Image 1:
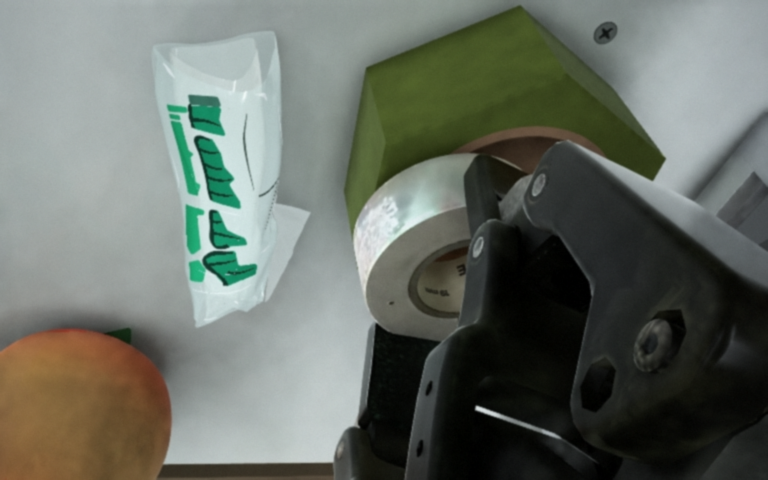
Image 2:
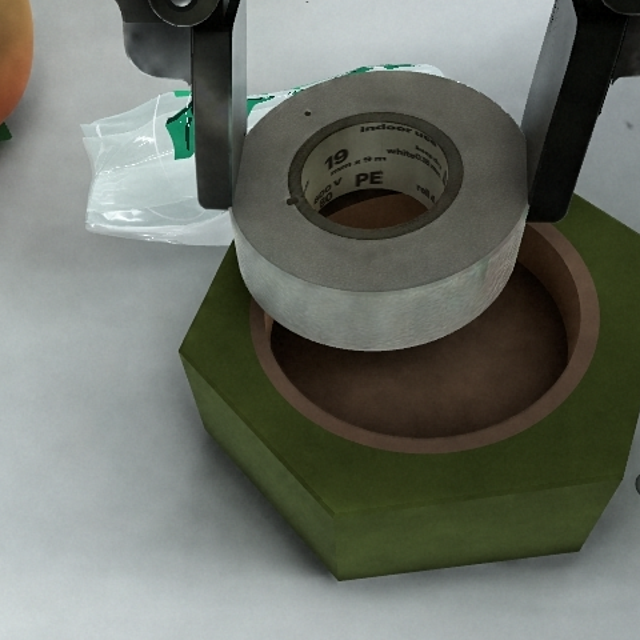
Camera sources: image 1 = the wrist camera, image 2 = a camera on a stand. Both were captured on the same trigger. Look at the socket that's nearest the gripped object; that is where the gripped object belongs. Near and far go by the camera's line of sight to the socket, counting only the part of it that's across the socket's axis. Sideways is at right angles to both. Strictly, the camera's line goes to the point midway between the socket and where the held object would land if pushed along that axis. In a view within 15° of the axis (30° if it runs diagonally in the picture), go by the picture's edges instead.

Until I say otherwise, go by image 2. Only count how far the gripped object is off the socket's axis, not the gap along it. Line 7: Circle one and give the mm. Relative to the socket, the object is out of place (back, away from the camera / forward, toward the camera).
Back, away from the camera, 16 mm
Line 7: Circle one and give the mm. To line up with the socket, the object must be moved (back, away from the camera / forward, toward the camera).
Forward, toward the camera, 16 mm
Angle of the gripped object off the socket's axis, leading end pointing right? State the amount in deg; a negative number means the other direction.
-0.8
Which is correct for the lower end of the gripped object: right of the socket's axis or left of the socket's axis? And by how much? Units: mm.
9 mm left
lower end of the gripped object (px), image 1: (447, 229)
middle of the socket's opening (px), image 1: (507, 217)
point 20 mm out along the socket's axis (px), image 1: (528, 268)
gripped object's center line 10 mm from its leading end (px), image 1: (456, 254)
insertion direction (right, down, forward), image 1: [-0.16, -0.70, 0.70]
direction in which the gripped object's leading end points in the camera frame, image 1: [-0.17, -0.69, 0.70]
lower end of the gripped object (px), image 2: (371, 237)
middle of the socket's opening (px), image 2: (413, 305)
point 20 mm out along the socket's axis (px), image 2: (418, 242)
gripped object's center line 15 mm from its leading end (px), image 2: (372, 190)
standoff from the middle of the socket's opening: 1 mm
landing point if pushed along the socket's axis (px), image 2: (371, 241)
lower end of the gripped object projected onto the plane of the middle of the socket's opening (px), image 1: (446, 226)
